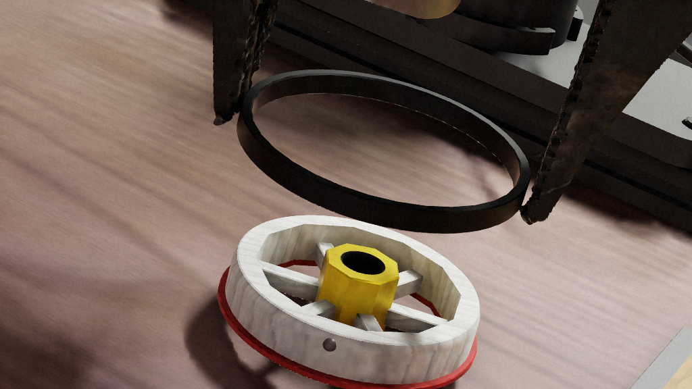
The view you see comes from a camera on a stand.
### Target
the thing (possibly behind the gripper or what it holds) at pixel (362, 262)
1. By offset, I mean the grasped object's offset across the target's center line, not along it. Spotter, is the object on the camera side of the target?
Yes

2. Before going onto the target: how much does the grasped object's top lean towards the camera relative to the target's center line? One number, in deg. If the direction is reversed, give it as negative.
1

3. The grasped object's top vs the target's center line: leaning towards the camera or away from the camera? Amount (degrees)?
towards, 1 deg

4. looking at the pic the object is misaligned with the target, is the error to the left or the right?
to the left

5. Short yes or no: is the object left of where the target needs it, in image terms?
Yes

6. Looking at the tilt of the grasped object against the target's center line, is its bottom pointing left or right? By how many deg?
0 deg

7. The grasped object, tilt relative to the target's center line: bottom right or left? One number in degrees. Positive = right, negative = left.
0

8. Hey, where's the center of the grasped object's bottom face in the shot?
(381, 157)

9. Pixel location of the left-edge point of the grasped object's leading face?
(238, 117)

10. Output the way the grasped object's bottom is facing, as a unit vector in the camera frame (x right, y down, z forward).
[-0.24, 0.86, 0.45]

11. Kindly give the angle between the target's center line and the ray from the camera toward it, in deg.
63 deg

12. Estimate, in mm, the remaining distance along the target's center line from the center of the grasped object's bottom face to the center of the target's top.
34 mm

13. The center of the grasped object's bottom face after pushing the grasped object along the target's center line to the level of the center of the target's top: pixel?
(348, 277)
